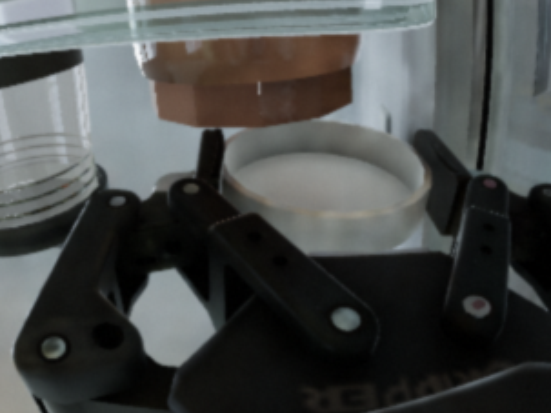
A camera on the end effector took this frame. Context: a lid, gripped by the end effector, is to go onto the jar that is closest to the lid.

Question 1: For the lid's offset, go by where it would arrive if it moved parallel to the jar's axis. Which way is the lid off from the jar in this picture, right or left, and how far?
Right, 23 mm
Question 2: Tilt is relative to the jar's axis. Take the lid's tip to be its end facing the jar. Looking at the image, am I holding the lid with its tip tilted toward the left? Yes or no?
No
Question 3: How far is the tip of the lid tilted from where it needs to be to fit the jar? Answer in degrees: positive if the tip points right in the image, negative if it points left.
+5.2°
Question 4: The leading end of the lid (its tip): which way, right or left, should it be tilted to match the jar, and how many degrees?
Left, 5.2°
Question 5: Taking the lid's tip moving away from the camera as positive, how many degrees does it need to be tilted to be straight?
4.0°
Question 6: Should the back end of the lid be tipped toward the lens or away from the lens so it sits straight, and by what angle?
Toward the lens, 4.0°
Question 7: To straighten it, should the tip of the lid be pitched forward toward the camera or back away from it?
The tip should be pitched back away from the camera.
